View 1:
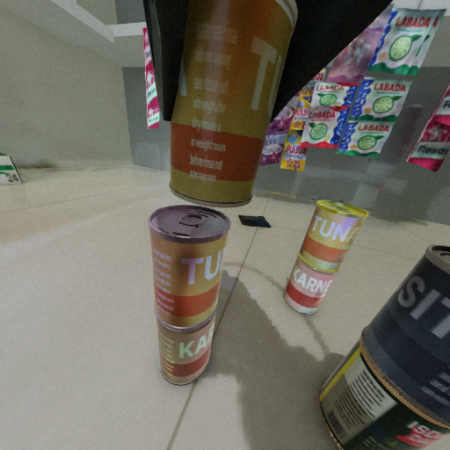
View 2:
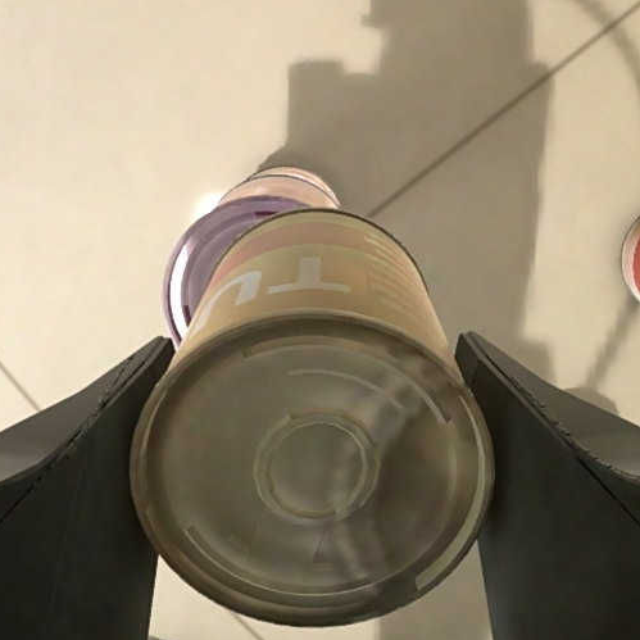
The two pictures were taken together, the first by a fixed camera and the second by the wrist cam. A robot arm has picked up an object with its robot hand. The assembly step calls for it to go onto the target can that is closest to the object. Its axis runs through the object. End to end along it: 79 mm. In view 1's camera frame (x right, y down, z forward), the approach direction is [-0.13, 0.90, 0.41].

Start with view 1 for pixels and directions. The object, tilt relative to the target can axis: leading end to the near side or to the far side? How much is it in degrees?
far side, 5 degrees
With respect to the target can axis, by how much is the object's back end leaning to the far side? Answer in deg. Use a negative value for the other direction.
-5
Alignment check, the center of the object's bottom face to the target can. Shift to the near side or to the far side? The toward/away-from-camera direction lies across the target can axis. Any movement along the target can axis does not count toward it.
near side
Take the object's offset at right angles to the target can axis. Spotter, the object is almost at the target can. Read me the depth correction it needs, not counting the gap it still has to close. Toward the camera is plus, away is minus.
+5.1 mm
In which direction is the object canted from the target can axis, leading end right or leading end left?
left
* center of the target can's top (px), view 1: (191, 217)
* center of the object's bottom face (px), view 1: (211, 191)
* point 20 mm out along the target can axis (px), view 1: (192, 187)
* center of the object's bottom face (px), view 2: (316, 318)
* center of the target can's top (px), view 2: (264, 300)
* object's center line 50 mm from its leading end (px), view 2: (314, 409)
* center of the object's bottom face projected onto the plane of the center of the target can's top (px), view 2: (316, 302)
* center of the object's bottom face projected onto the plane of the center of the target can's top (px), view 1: (209, 216)
